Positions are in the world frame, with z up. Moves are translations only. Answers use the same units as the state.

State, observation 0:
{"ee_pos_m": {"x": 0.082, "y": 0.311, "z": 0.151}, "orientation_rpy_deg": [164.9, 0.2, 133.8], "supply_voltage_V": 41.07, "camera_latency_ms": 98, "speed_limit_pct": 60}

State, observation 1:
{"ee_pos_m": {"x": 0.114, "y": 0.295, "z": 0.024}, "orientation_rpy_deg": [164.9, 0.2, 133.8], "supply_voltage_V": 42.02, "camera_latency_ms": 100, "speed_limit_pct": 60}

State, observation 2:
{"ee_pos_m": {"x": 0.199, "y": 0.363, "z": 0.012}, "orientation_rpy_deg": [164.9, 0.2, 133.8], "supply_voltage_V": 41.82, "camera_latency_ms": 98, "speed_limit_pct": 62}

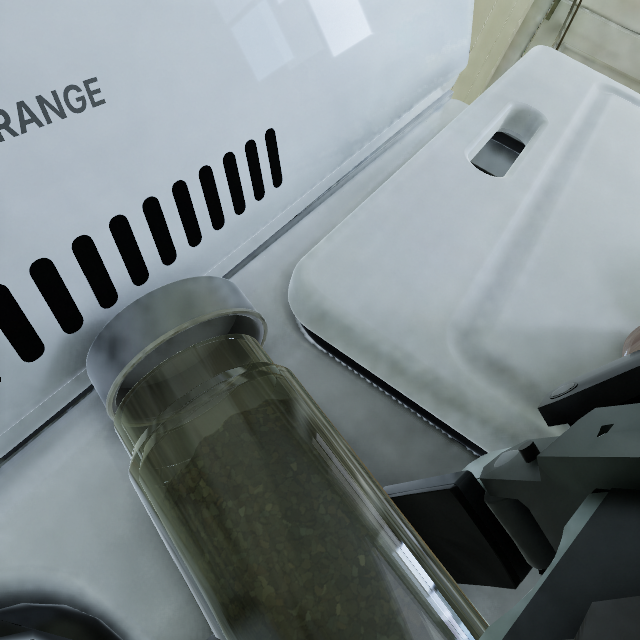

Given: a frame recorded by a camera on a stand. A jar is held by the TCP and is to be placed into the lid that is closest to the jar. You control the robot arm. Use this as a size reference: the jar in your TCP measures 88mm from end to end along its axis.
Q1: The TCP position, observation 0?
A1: {"x": 0.082, "y": 0.311, "z": 0.151}
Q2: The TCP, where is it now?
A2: {"x": 0.199, "y": 0.363, "z": 0.012}
